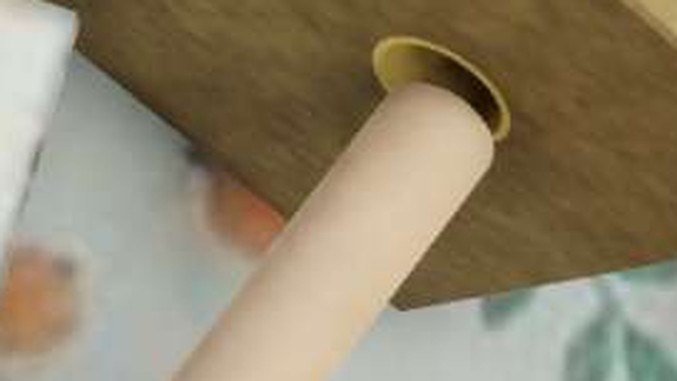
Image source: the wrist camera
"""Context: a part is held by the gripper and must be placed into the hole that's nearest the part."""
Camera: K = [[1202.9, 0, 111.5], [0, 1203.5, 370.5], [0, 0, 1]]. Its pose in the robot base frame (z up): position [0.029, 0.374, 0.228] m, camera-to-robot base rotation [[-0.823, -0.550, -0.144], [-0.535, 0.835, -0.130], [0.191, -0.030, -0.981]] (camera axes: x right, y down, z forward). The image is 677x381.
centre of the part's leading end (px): (455, 108)
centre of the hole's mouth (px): (439, 91)
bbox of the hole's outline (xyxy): [381, 43, 501, 137]
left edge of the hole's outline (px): (382, 53)
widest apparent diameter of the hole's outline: 138 px
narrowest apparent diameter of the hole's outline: 66 px
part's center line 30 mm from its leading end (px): (319, 286)
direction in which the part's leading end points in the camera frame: [0.61, -0.79, 0.09]
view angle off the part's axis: 65.6°
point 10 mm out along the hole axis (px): (398, 149)
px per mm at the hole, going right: 7.5
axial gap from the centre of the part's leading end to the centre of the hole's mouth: 2 mm
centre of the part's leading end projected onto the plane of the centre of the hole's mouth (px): (463, 97)
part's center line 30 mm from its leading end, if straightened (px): (326, 288)

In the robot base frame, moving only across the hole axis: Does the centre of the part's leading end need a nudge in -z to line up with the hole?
yes

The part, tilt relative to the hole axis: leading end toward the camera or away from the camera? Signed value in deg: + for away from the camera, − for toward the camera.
-2.5

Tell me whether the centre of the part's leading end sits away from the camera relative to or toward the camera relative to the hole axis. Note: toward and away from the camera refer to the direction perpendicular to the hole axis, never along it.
toward

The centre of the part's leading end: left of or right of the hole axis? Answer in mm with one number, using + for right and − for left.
3

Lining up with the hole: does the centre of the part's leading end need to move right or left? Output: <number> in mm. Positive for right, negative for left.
-3

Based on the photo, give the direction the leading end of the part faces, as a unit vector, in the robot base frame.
[-0.08, -1.00, 0.05]

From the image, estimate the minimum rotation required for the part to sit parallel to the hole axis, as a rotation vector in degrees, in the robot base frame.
[3, 0, 1]

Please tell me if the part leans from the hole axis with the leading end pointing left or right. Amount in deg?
right, 1.8°

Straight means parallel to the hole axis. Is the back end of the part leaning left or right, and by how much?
Left, 1.8°

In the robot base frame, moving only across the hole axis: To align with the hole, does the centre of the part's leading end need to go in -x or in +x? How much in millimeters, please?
+x, 2 mm

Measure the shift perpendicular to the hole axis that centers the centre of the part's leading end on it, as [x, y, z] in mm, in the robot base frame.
[2.3, -0.1, -2.9]
